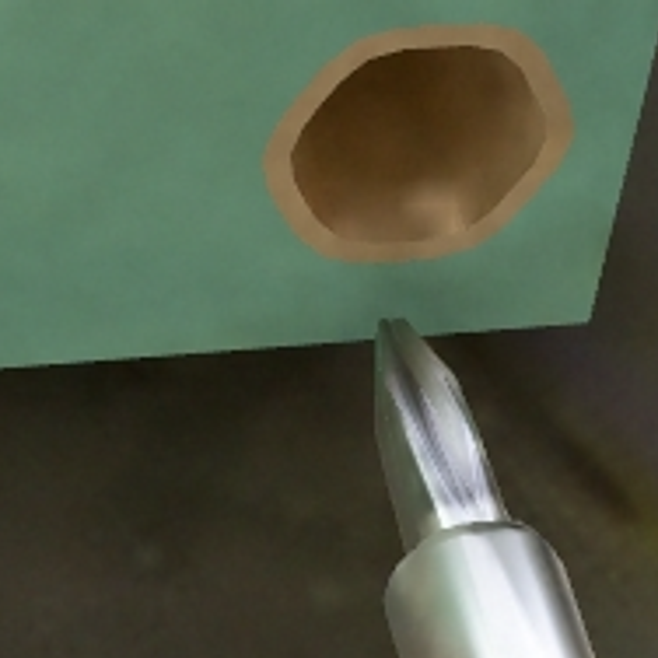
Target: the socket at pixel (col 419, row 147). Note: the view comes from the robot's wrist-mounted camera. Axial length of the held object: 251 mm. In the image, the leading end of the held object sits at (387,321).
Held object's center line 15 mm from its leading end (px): (456,528)
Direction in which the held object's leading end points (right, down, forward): [-0.21, -0.81, 0.55]
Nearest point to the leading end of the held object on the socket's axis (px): (429,175)
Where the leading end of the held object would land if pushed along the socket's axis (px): (378,292)
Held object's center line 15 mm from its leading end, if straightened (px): (450,519)

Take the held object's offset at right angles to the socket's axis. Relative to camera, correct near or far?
Near

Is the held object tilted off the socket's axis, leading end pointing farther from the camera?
No

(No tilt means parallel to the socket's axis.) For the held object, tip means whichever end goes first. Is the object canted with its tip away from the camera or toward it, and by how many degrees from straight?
Tip toward the camera, 3°
